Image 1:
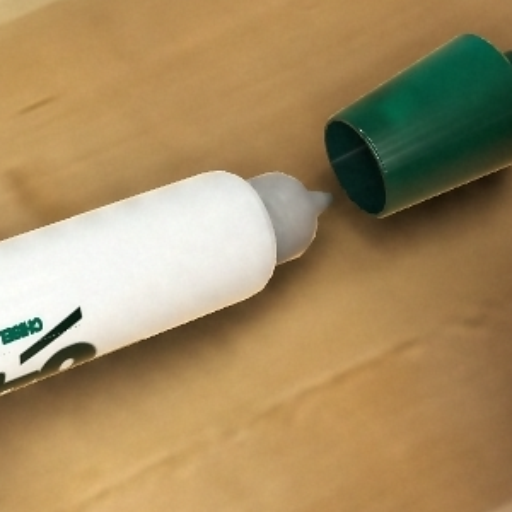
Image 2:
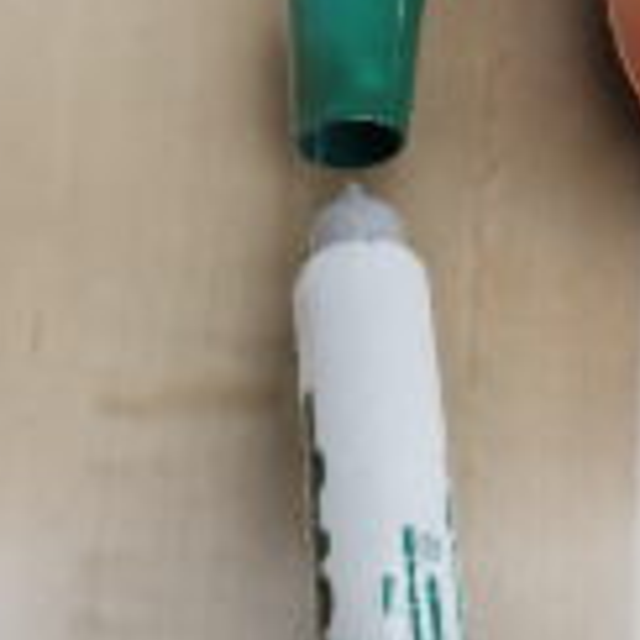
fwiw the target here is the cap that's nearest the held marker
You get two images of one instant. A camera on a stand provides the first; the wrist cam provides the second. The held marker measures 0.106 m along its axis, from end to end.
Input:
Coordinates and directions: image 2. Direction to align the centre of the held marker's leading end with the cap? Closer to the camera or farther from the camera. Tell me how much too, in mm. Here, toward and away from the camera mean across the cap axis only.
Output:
2 mm closer

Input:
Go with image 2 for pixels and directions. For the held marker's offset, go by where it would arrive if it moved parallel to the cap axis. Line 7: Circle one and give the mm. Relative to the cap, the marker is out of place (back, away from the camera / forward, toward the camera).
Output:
Back, away from the camera, 2 mm

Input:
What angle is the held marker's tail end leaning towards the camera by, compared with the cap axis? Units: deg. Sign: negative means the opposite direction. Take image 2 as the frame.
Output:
14

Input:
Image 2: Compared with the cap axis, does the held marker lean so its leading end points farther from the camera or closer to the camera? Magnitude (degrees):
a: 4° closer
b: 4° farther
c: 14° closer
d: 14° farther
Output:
d

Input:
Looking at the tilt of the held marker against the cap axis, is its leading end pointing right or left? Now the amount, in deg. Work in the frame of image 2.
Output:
5° left
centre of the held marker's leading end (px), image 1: (330, 197)
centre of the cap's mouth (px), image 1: (355, 167)
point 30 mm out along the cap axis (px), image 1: (164, 267)
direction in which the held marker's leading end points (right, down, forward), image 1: [0.86, -0.34, 0.39]
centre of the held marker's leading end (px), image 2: (351, 183)
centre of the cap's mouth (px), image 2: (350, 144)
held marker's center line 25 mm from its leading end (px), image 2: (364, 337)
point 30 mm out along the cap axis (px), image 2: (344, 355)
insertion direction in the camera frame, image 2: [0.06, -0.99, 0.15]
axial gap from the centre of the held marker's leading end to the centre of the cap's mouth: 5 mm
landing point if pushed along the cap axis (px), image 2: (352, 152)
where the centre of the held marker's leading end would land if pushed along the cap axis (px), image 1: (358, 182)

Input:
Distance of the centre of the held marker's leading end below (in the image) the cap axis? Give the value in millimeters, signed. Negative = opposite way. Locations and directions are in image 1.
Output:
2

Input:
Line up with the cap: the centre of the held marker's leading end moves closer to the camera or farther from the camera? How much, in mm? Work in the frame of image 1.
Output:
1 mm closer
